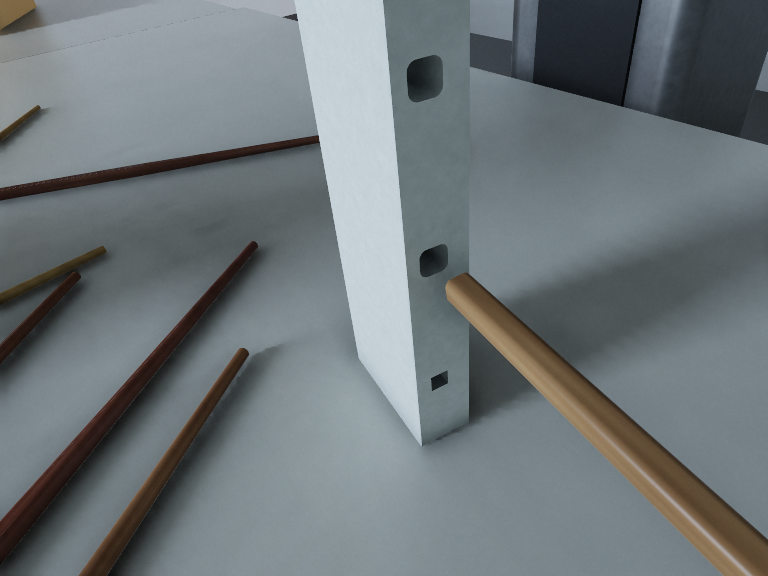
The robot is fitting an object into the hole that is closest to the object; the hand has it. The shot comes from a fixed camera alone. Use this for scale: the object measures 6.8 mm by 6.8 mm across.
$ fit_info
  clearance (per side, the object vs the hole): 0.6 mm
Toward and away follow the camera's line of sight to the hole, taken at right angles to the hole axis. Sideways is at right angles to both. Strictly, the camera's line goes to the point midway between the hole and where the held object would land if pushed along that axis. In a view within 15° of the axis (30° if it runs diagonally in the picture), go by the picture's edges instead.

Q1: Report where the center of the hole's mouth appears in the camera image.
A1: [433, 260]
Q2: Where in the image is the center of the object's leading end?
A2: [456, 285]
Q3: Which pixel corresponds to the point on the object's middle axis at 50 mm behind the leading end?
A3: [621, 440]
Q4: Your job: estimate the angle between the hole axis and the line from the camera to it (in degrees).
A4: 46 degrees
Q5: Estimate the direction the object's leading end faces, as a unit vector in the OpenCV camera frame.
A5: [-0.45, -0.52, 0.72]
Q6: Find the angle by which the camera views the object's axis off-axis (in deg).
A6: 49 degrees
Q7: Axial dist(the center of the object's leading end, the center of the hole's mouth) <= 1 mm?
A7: no
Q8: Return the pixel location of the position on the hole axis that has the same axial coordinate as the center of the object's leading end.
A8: [450, 275]
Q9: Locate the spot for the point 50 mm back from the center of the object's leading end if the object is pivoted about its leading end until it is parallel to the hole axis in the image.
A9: [624, 437]
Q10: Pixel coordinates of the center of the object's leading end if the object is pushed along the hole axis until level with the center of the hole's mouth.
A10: [440, 270]
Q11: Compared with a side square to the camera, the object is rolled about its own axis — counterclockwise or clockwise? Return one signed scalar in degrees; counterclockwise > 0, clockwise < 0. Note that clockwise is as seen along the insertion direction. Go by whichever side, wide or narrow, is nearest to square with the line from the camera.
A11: -28
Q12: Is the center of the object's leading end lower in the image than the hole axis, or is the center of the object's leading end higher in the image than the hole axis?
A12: lower
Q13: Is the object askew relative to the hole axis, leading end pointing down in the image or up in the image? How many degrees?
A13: up, 1 degree
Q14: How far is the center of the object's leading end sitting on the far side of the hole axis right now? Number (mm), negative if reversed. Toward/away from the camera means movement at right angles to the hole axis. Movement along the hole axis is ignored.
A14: 4
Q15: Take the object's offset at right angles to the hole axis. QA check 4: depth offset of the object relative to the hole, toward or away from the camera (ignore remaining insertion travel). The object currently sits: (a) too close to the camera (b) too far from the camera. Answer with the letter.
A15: b
